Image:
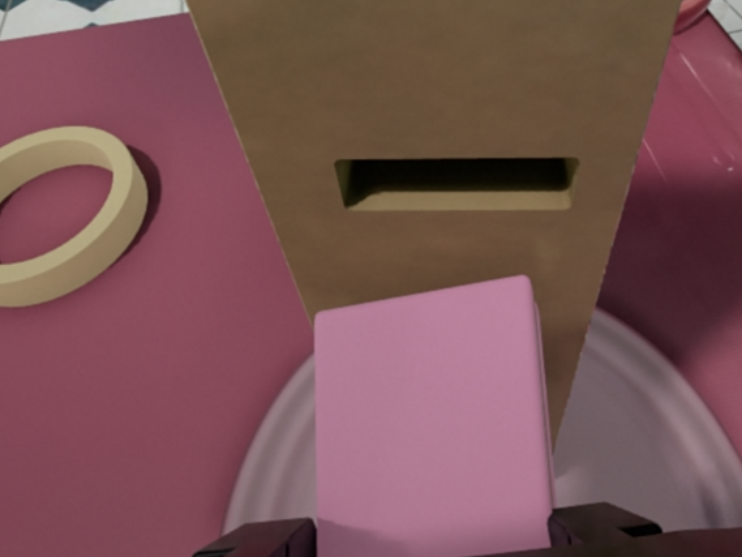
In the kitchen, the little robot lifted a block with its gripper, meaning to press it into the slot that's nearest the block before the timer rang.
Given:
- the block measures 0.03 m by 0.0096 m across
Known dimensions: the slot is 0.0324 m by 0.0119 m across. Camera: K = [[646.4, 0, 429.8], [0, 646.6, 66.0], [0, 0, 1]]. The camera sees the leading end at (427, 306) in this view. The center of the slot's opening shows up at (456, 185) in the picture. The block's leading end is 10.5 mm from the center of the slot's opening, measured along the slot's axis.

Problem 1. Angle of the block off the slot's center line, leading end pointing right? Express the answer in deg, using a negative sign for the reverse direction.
-4.0
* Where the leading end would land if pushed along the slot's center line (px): (429, 239)
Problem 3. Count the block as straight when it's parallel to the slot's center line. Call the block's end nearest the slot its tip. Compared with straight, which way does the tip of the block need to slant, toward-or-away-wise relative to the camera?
Toward the camera
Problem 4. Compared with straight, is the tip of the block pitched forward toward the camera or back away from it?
The tip is pitched back away from the camera.
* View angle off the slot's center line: 54.3 deg
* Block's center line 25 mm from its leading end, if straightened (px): (421, 520)
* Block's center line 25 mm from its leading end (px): (436, 517)
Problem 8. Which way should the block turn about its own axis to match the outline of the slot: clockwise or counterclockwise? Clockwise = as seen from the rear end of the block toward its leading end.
Clockwise
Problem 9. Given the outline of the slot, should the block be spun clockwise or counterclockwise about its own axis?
Clockwise
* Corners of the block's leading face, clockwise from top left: (313, 307), (528, 271), (537, 305), (336, 338)
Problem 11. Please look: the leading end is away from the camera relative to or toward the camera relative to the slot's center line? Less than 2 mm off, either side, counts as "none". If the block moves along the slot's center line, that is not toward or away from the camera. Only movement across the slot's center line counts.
Away
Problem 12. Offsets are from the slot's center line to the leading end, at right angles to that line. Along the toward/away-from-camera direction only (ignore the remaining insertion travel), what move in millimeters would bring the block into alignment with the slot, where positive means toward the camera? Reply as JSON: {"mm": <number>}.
{"mm": 14.1}
